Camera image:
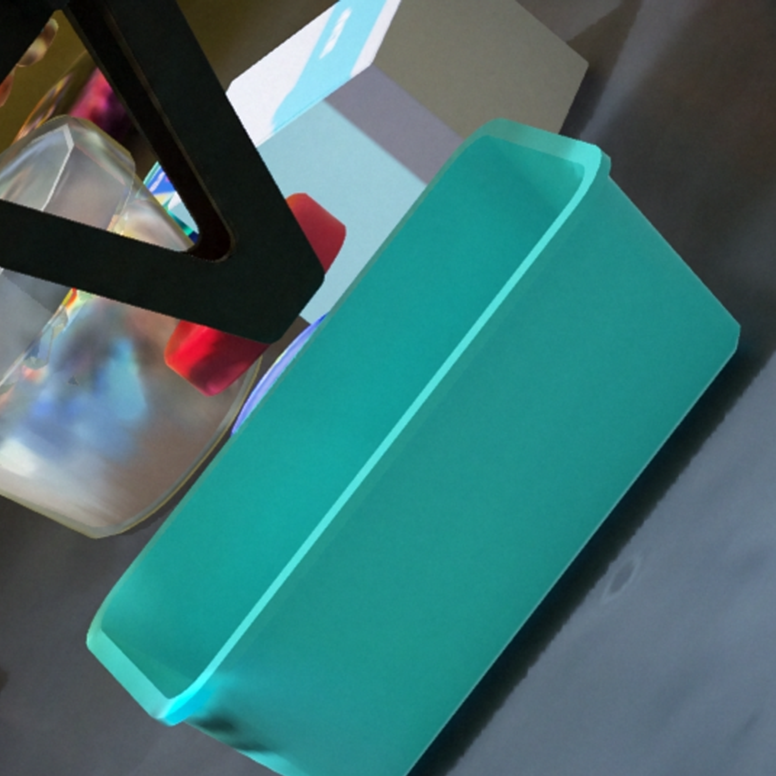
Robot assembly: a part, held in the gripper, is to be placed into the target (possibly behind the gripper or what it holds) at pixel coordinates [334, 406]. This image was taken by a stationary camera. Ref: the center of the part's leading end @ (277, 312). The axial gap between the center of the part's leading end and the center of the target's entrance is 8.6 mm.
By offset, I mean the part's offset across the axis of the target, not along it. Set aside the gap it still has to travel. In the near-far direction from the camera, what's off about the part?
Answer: It's too far from the camera.
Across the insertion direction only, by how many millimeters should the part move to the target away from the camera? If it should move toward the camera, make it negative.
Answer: -28.5 mm
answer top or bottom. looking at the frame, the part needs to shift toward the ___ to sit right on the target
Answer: bottom
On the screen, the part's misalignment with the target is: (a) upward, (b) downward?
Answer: (a) upward
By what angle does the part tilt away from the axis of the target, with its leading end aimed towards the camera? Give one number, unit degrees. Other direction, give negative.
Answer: 7
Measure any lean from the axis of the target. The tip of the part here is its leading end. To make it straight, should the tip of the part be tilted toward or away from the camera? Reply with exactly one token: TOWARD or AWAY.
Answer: AWAY
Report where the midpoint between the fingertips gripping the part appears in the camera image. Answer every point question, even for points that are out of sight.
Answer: (283, 305)
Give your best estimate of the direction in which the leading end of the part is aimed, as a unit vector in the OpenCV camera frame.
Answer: [0.76, 0.62, 0.17]
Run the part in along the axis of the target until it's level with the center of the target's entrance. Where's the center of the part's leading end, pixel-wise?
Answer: (317, 344)
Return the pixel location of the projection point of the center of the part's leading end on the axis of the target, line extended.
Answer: (293, 373)
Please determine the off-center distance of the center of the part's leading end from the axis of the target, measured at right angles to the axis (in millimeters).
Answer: 29.1
